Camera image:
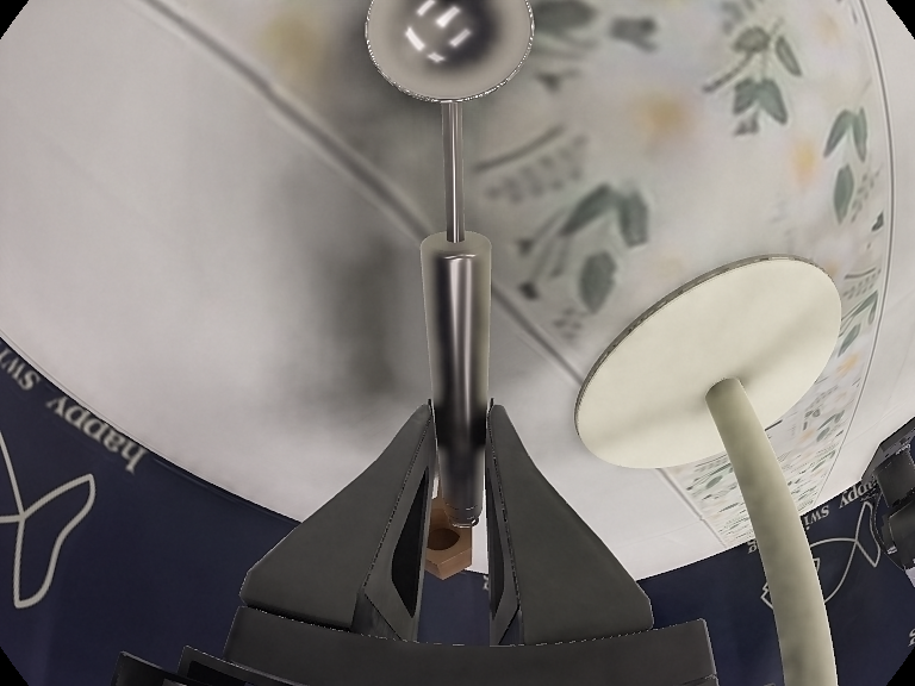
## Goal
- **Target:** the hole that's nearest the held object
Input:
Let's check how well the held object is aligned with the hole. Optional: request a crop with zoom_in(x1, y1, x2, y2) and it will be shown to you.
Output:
zoom_in(380, 430, 530, 580)
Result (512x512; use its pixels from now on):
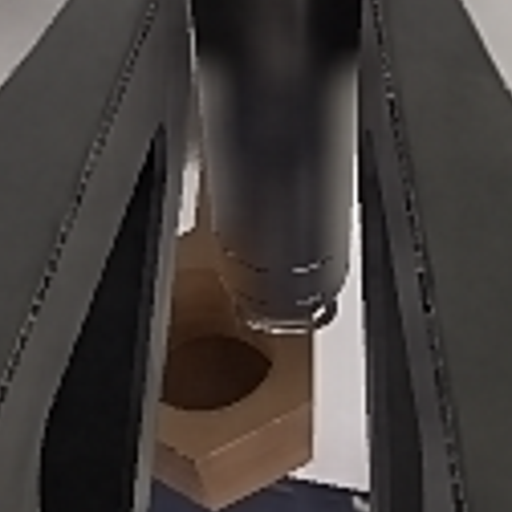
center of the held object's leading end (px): (285, 330)
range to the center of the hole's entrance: 16.8 cm
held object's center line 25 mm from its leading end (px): (282, 229)
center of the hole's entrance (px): (199, 338)
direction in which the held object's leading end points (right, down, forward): [0.03, 0.82, 0.57]
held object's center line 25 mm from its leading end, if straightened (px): (282, 263)
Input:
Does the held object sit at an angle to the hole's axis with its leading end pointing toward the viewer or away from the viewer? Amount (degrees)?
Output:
10° toward
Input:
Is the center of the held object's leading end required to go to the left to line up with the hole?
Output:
yes
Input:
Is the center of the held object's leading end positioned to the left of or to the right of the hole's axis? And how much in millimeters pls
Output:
10.8 mm right
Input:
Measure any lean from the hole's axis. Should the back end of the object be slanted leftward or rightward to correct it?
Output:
It should be slanted leftward.
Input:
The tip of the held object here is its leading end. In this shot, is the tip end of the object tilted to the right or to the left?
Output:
It's tilted to the left.
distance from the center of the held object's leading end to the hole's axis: 10.8 mm
